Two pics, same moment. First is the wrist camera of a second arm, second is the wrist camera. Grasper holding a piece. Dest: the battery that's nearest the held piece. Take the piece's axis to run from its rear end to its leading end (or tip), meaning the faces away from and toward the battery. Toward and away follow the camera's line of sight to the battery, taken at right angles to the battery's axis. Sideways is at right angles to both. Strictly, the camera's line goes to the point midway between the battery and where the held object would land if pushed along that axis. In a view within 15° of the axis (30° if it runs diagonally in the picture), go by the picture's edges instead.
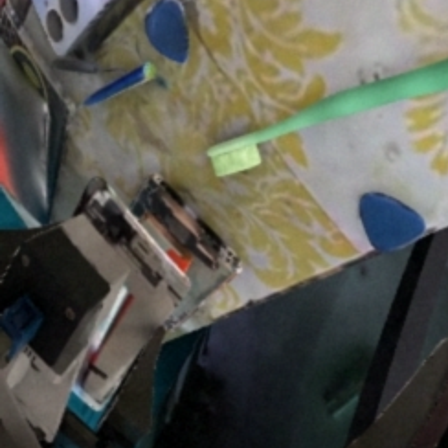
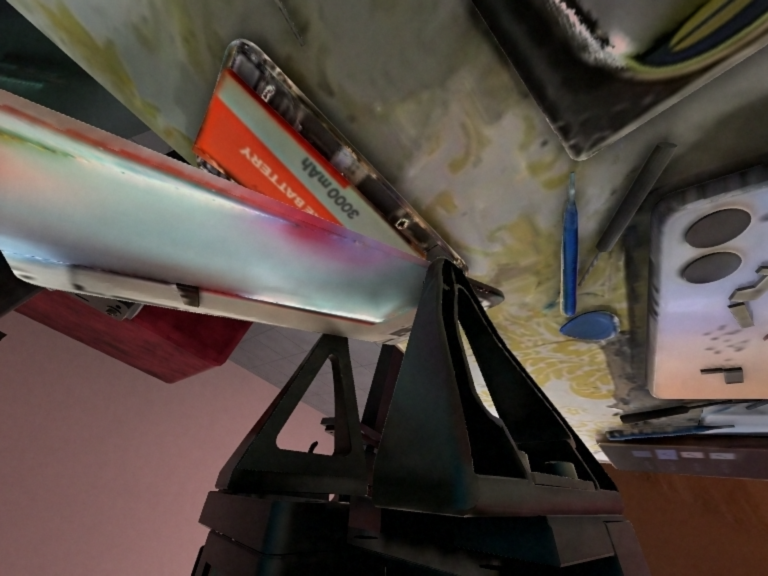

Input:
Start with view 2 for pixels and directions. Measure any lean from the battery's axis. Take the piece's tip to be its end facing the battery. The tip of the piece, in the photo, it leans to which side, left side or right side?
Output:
left
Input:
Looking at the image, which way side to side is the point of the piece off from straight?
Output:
Left
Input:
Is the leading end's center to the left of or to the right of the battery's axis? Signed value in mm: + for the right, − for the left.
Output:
20
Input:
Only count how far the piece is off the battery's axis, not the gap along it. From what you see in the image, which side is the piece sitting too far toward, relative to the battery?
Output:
The right
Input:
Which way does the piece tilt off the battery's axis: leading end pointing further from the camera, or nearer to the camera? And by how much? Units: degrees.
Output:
1.1° nearer
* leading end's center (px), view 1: [91, 310]
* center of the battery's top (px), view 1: [147, 278]
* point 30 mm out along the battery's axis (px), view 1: [123, 309]
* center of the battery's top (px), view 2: [315, 207]
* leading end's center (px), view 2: [319, 284]
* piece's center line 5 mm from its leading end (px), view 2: [319, 295]
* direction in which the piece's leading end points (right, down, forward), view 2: [-0.10, -0.87, 0.48]
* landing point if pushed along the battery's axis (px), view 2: [358, 215]
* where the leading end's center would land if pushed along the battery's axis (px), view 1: [136, 252]
